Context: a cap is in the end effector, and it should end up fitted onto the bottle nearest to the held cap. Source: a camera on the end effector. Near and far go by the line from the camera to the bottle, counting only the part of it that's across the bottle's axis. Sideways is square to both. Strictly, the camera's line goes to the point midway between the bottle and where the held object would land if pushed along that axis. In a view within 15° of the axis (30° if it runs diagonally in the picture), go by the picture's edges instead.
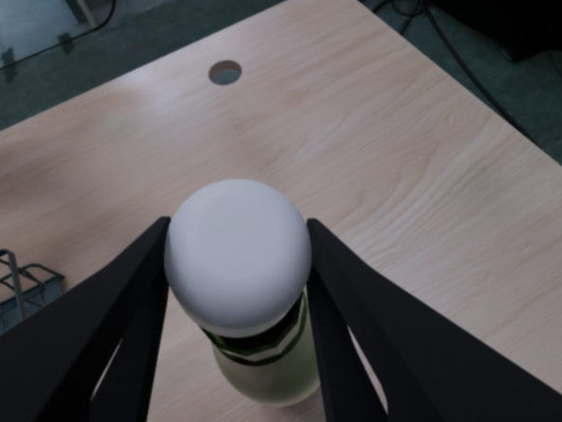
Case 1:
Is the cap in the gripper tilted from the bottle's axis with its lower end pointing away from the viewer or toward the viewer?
Away
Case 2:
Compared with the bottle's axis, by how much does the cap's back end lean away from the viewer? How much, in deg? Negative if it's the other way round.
-5
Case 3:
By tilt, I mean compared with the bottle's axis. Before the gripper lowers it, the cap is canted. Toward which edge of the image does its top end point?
Right
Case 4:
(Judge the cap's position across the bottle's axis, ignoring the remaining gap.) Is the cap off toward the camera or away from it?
away
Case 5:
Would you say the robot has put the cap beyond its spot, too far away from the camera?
Yes
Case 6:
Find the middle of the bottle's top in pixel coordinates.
(246, 292)
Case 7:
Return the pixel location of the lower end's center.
(237, 266)
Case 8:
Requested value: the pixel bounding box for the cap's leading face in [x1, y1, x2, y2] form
[171, 206, 301, 337]
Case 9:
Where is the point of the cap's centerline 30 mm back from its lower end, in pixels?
(240, 236)
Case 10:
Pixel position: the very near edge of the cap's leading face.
(269, 328)
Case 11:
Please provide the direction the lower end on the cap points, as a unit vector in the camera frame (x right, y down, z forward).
[-0.06, 0.52, 0.85]
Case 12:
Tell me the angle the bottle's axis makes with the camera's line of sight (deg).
14°
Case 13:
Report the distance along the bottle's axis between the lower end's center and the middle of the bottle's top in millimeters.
Hard to tell when looking along the axis: about 0 to 10 mm. A look from the side would help.
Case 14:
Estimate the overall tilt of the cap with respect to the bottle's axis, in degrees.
10°
